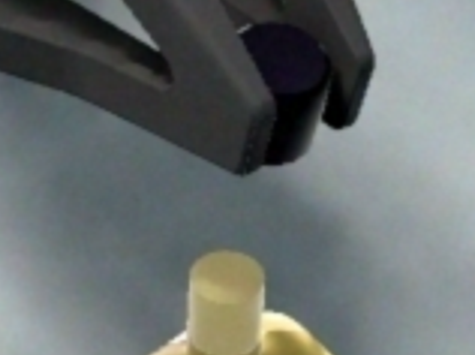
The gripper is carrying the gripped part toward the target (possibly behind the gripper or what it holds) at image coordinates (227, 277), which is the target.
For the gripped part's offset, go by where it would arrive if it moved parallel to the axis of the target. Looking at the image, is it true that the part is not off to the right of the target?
No
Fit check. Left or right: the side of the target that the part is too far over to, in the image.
Right
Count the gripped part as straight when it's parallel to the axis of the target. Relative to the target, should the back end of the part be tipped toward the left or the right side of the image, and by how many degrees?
Toward the left side, 6.5 degrees
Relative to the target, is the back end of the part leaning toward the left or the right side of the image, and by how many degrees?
Toward the right side, 6.5 degrees
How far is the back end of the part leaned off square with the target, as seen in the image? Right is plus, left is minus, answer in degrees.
6.5°
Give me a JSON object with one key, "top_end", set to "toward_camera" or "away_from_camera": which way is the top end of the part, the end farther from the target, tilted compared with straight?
{"top_end": "toward_camera"}
